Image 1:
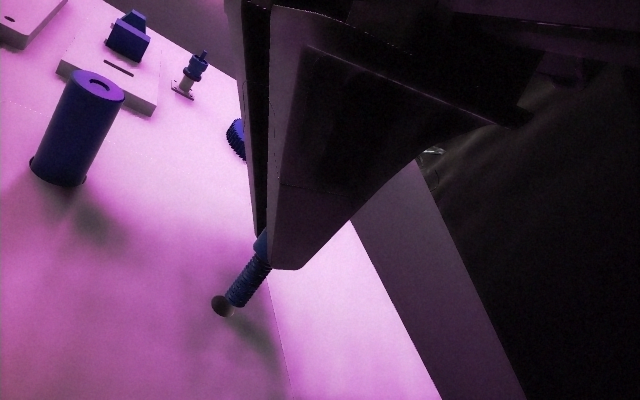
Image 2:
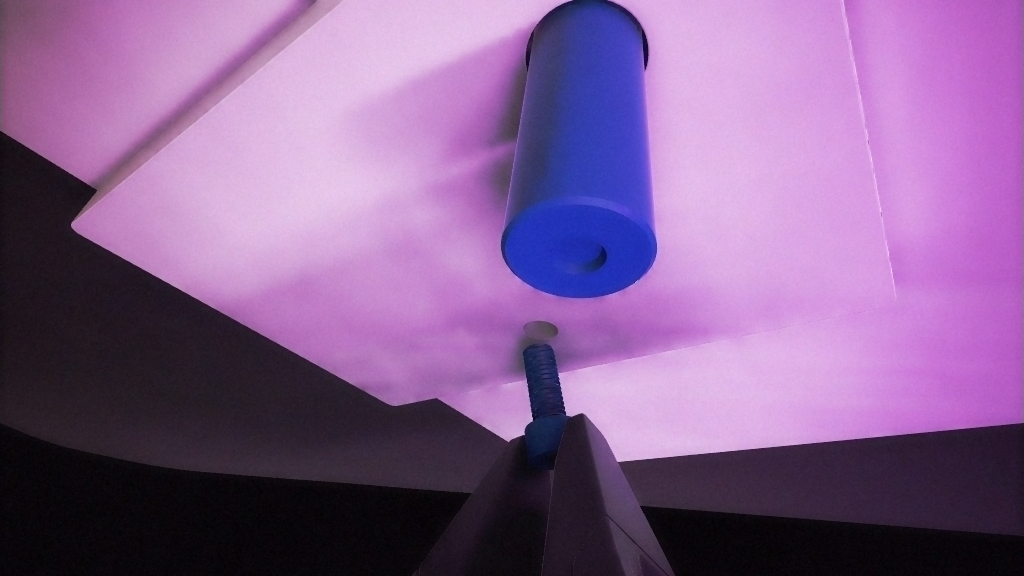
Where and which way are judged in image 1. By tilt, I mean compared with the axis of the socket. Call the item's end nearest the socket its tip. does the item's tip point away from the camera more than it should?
no
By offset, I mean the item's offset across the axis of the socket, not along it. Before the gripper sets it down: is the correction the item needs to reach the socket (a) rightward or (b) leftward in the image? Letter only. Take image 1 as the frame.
b
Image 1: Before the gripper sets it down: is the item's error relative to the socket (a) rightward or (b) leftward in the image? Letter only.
a
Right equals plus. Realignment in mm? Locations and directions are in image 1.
-1.7 mm
